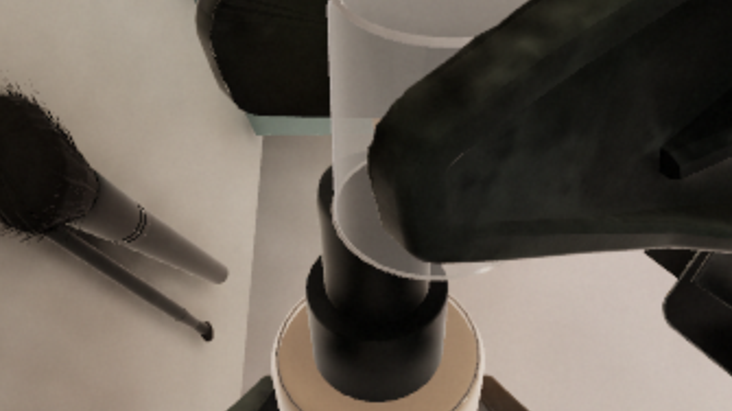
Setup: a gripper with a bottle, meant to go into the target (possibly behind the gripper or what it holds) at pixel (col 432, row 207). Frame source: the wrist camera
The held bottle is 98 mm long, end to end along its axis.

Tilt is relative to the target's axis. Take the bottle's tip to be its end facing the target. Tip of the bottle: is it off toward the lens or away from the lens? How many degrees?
Toward the lens, 2°

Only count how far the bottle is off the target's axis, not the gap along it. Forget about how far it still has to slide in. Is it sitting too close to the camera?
No

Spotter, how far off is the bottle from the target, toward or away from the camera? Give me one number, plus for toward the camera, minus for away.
-14.2 mm

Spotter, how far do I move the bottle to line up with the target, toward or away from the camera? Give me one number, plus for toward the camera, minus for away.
+14.2 mm

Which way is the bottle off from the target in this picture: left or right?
left

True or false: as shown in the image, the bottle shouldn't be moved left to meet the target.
True

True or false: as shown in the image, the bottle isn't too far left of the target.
False
